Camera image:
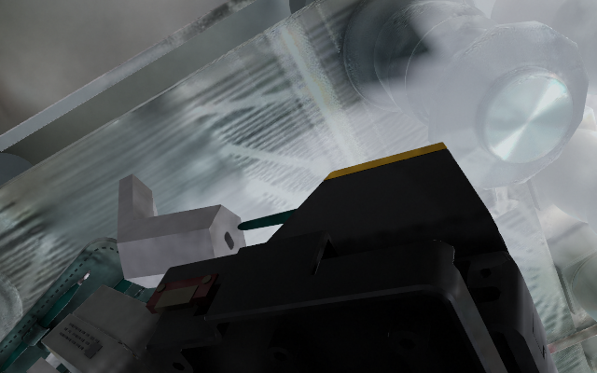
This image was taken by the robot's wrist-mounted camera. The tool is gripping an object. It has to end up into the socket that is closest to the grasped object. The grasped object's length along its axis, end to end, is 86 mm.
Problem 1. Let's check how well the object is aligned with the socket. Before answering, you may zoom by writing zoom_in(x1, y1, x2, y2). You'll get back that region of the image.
zoom_in(190, 170, 310, 290)
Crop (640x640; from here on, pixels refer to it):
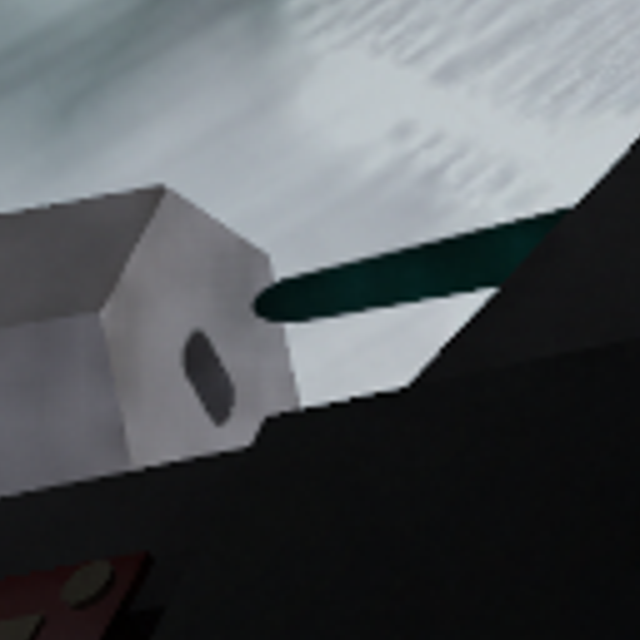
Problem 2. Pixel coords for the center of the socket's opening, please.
(209, 378)
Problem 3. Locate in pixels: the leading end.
(260, 307)
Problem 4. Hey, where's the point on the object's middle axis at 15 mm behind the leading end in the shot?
(425, 271)
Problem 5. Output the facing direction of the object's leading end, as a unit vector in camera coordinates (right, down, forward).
[-0.82, 0.21, 0.53]
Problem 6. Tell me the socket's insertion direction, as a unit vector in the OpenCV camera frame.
[-0.90, 0.17, 0.40]
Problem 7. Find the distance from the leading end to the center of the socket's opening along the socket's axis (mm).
1.0 mm
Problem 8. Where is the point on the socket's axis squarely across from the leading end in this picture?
(220, 376)
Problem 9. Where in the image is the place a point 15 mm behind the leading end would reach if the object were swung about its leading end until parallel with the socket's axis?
(443, 278)
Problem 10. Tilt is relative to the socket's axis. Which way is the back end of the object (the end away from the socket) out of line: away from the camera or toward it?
Toward it
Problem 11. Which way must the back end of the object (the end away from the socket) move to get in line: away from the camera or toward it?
Away from the camera
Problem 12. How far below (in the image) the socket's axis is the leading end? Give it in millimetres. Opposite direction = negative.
-4.4
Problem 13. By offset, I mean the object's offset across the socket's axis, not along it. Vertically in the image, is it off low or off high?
High
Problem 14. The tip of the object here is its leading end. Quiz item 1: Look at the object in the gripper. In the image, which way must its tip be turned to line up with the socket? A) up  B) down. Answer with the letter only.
A
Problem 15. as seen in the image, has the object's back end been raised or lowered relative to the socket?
it's been raised.
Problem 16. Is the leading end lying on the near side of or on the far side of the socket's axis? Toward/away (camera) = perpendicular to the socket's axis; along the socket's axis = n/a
far side
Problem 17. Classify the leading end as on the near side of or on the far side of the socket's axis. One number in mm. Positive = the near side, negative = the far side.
-6.9
